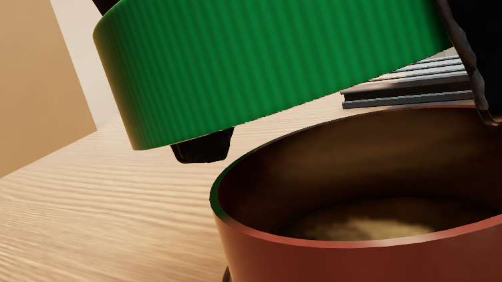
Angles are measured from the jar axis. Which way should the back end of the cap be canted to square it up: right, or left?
It should be canted right.
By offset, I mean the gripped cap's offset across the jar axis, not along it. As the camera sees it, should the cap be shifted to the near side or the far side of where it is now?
the near side
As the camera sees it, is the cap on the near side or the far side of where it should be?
the far side
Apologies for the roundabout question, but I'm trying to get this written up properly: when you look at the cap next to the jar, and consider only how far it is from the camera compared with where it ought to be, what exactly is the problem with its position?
It's too far from the camera
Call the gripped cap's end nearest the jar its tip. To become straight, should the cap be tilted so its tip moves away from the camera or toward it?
It should be tilted so its tip moves away from the camera.
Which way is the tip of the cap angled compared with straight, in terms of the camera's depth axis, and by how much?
Toward the camera, 8°
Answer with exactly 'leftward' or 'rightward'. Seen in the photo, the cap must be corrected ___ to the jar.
rightward
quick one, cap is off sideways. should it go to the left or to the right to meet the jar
to the right
